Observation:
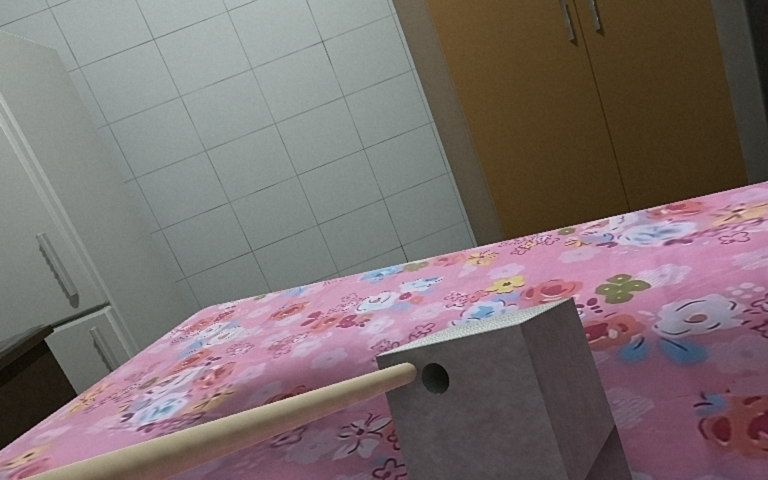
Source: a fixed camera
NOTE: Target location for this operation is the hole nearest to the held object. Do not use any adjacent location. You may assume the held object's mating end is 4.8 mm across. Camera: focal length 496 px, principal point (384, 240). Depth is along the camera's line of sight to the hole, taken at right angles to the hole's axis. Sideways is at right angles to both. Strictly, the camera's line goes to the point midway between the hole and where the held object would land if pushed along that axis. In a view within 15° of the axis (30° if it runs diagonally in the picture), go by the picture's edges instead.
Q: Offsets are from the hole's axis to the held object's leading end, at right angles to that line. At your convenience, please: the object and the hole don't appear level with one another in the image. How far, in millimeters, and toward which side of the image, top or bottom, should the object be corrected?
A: Toward the bottom, 4 mm
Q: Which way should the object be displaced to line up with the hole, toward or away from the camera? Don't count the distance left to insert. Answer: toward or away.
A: toward
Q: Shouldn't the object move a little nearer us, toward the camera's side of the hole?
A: Yes
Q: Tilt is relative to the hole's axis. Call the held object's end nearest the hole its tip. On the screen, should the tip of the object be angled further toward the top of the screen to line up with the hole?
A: Yes
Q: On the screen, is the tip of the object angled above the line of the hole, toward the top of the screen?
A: No
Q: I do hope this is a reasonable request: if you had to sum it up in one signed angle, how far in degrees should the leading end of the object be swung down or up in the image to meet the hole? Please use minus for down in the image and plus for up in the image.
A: +4°
